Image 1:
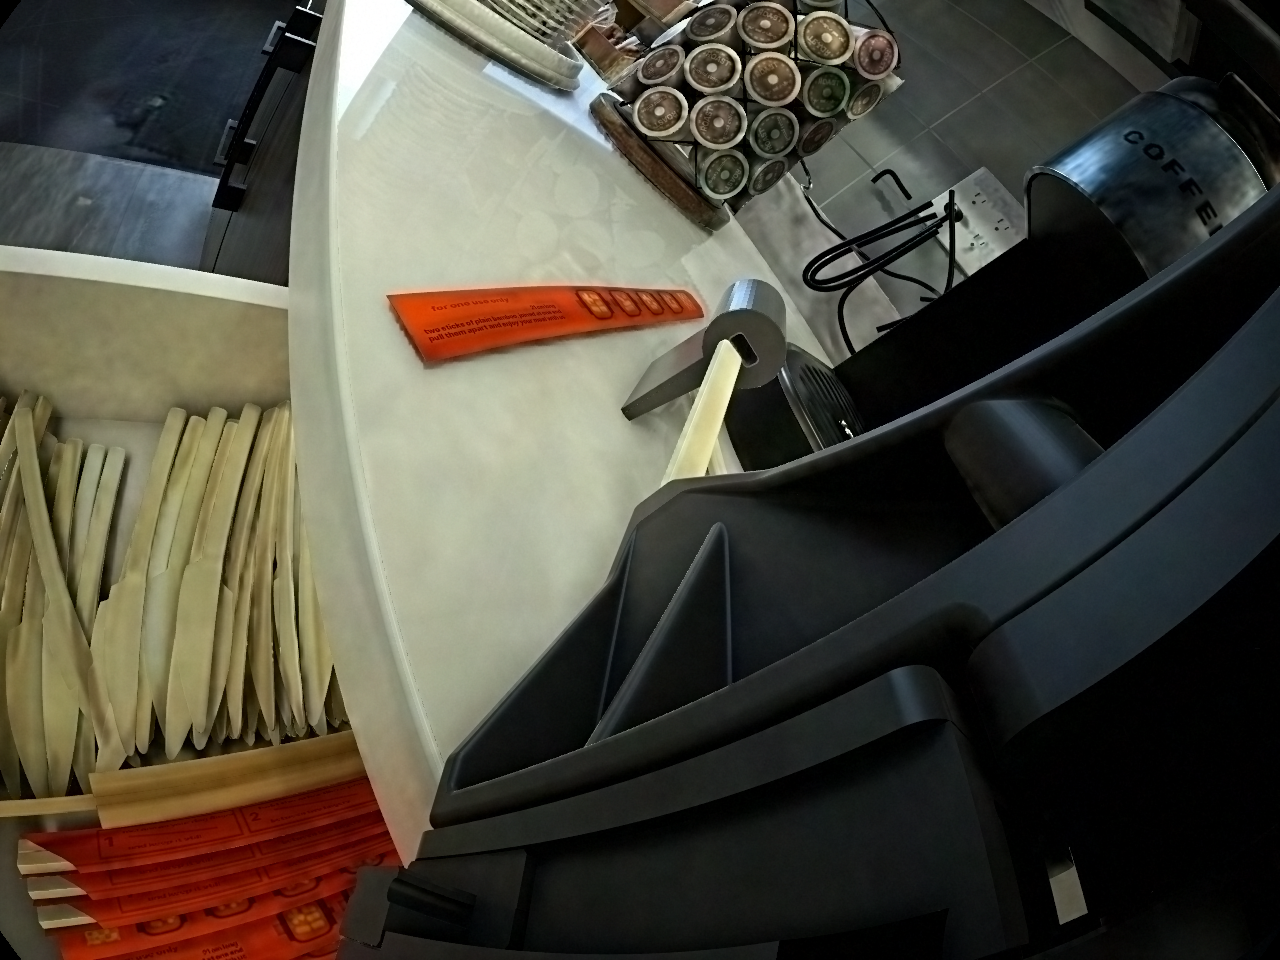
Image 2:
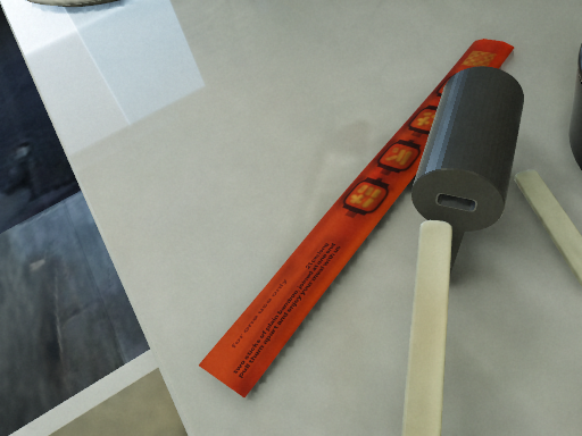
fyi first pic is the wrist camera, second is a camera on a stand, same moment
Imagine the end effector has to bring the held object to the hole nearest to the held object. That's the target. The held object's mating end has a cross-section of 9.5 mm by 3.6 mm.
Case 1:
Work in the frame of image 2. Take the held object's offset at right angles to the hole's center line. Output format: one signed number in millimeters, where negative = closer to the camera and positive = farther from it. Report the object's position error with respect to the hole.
1.5

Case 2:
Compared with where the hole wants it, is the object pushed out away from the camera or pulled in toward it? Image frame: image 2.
Pushed out

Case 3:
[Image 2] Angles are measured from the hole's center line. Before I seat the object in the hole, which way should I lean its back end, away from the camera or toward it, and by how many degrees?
Toward the camera, by 12.3 degrees.

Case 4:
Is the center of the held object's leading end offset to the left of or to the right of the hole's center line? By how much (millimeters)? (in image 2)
left, 4.1 mm

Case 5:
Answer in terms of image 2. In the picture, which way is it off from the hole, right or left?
left

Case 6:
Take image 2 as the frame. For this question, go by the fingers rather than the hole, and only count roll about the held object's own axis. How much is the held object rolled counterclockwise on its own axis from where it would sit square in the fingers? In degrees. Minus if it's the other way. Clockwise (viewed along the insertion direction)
-6.1

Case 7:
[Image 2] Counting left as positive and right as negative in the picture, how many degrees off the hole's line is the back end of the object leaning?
-9.3°
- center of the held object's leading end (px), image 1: (731, 349)
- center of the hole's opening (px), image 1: (743, 350)
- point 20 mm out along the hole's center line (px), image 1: (739, 371)
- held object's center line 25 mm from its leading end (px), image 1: (713, 397)
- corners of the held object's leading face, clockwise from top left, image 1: (718, 340), (727, 335), (743, 357), (734, 362)
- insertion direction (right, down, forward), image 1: [0.24, -0.53, 0.81]
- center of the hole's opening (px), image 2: (456, 202)
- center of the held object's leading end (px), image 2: (436, 222)
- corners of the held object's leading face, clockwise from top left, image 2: (421, 218), (452, 220), (451, 226), (420, 223)
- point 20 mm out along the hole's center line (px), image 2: (443, 254)
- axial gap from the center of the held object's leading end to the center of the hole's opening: 8.0 mm
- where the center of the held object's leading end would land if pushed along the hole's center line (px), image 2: (441, 202)
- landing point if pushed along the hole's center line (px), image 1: (733, 341)
